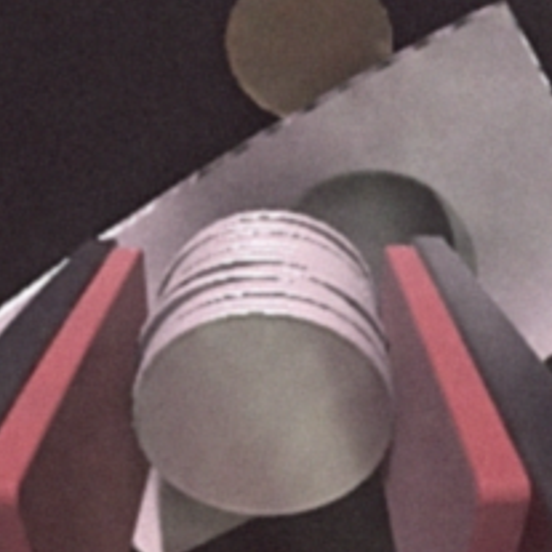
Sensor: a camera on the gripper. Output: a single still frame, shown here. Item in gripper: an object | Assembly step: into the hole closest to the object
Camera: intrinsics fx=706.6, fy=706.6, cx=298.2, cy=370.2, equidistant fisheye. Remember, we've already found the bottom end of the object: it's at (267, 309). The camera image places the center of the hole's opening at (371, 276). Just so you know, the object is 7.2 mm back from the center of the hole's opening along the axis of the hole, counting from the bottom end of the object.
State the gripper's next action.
Swing the object's rear end 3 degrees right and 12 degrees toward the camera, pivoting on its leading end. Move the object 13.3 mm right. Then slide it straight in.
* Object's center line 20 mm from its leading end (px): (260, 415)
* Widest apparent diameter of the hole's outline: 216 px
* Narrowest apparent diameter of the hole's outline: 204 px
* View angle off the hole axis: 16 degrees
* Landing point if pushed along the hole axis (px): (268, 292)
